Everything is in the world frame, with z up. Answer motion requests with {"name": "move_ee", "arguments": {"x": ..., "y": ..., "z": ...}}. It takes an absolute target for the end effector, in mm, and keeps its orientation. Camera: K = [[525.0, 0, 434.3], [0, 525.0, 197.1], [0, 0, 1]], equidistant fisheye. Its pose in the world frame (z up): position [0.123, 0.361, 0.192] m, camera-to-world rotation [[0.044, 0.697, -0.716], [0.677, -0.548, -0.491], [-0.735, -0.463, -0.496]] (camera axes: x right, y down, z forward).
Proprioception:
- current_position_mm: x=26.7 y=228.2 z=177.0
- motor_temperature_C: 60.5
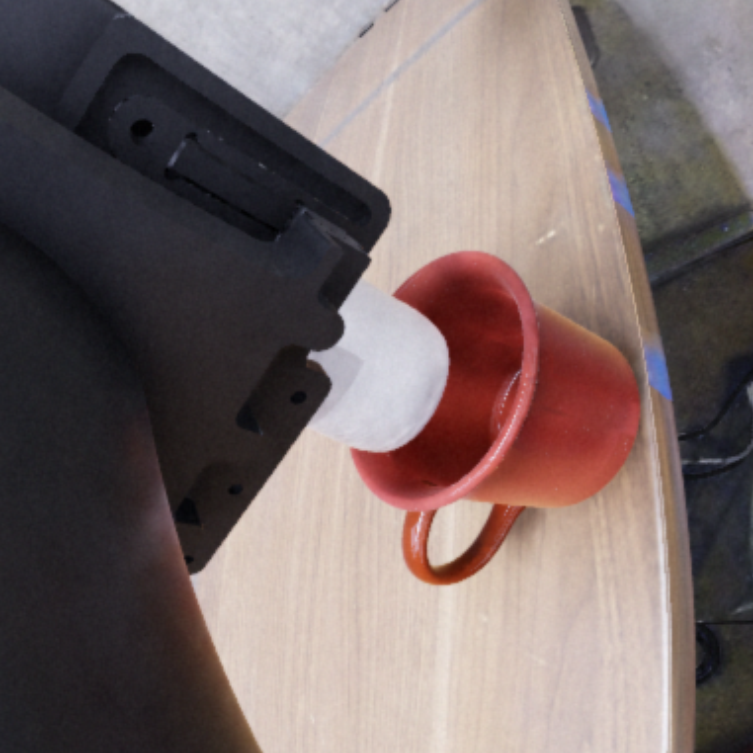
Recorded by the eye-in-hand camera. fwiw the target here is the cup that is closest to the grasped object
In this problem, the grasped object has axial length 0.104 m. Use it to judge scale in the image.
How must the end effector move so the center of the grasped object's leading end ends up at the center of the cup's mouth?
{"name": "move_ee", "arguments": {"x": 19.6, "y": 230.9, "z": 173.2}}

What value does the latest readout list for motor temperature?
60.5 C

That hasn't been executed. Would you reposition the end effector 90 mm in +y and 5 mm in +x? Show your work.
Now at x=26.7 y=228.2 z=177.0
Move by x=5.0 y=90.0 z=0.0
x: 26.7 + 5.0 = 31.7
y: 228.2 + 90.0 = 318.2
z: 177.0 + 0.0 = 177.0
=> {"name": "move_ee", "arguments": {"x": 31.7, "y": 318.2, "z": 177.0}}
